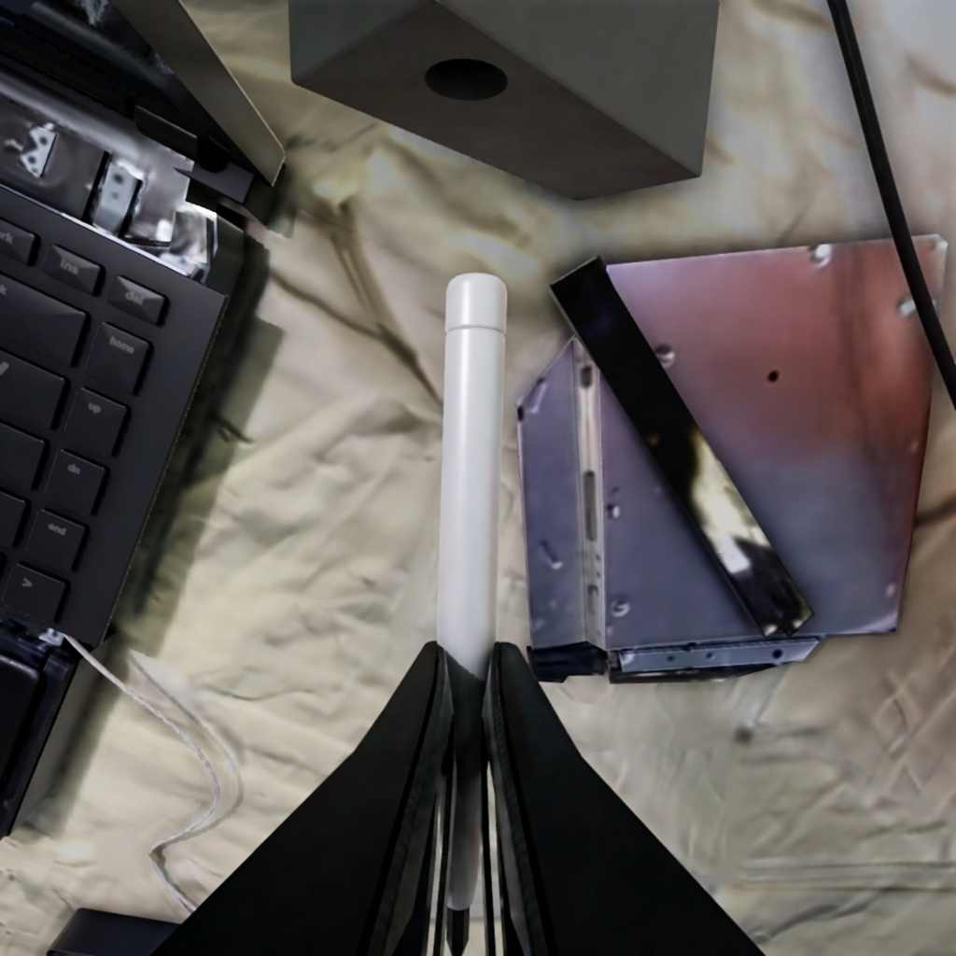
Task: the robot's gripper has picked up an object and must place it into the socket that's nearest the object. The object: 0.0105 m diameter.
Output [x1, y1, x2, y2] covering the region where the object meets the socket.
[190, 0, 770, 580]
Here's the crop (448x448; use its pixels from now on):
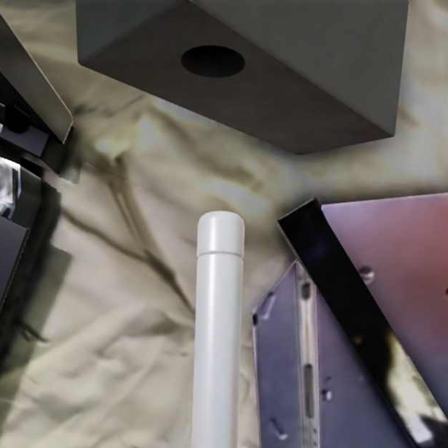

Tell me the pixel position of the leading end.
(221, 216)

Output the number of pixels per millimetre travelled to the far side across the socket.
2.2

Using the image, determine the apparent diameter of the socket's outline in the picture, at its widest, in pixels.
64 px

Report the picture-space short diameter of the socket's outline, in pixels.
32 px

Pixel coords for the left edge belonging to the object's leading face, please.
(198, 215)

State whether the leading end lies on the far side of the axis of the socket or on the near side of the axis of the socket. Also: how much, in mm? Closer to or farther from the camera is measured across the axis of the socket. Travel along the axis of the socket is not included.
Near side, 8 mm

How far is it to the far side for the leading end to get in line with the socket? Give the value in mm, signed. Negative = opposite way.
8

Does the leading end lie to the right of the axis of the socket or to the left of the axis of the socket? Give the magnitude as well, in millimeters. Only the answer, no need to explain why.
Right, 3 mm

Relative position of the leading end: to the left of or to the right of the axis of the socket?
Right

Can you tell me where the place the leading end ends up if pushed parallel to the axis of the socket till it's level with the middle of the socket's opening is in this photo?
(226, 44)

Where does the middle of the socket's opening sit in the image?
(213, 62)

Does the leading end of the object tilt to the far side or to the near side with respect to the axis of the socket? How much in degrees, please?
Far side, 12°

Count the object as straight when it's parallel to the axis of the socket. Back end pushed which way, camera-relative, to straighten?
Away from the camera.

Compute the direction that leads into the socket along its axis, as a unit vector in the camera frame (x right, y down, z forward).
[0.03, -0.98, -0.21]

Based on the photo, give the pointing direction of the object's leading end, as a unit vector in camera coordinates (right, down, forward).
[0.03, -1.00, 0.00]
